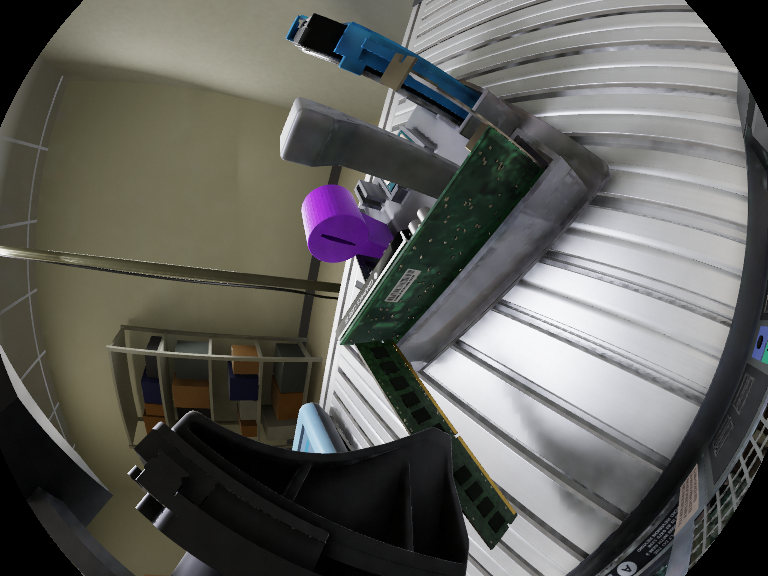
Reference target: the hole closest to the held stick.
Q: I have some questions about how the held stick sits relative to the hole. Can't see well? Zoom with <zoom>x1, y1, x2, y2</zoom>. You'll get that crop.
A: <zoom>140, 156, 560, 576</zoom>
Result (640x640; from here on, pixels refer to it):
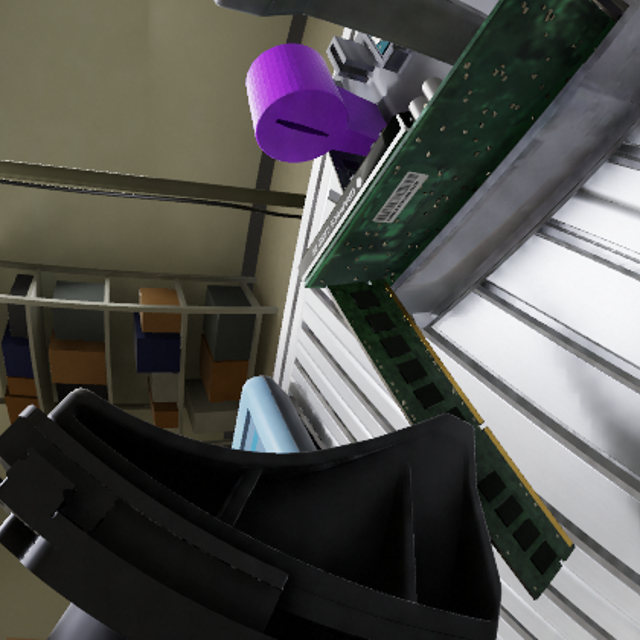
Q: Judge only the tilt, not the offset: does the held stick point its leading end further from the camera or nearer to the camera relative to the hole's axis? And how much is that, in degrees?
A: 2 deg nearer
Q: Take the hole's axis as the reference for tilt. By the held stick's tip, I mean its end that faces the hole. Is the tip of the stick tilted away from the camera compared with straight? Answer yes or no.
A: no
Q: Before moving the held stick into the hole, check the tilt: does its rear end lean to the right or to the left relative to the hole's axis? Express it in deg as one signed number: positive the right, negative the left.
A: +12
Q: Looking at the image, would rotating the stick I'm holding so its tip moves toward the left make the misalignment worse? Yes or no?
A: Yes
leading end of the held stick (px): (356, 283)
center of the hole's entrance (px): (302, 128)
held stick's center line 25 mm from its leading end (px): (389, 334)
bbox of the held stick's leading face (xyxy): [325, 278, 384, 288]
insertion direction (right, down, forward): [-0.31, -0.74, 0.60]
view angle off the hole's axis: 41 deg
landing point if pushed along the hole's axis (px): (304, 128)
